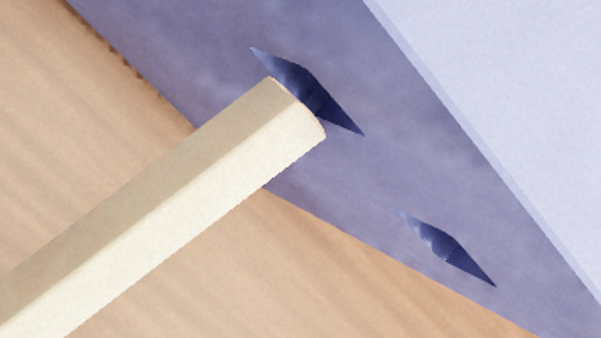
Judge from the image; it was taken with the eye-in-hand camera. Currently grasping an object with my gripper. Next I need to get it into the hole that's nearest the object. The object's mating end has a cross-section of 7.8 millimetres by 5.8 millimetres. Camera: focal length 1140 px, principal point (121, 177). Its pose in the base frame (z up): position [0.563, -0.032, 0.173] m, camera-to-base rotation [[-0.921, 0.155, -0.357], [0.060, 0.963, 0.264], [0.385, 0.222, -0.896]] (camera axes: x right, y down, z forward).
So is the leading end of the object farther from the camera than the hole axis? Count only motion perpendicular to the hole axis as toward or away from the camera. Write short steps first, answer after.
Leading end at (303, 101), hole at (306, 91)
Gap along the axis ≈ 2.1 mm
Pushed straight in, it lands at (316, 85)
Its miss has a component of 10.3 px closer to the camera
Scale that way ≈ 2.27 px/mm
Offset = 10.3 / 2.27 = 4.5 mm
Answer: No

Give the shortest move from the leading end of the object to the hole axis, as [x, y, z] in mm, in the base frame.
[-1.4, 1.4, -4.1]

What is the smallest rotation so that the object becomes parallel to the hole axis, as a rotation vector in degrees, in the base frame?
[5, -5, 11]

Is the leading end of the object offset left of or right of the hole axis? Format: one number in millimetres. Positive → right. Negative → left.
0.4

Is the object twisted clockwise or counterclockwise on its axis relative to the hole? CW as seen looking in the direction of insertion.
Clockwise

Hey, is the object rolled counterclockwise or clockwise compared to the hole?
Clockwise

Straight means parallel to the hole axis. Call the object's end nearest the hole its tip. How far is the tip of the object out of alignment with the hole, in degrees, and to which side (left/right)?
13 degrees, right

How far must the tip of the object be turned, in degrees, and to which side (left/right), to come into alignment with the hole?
13 degrees, left

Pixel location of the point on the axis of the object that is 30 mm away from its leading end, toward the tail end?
(75, 282)

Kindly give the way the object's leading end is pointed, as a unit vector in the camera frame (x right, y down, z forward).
[0.79, -0.62, 0.06]

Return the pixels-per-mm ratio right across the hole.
9.3

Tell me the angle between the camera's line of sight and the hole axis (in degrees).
77°
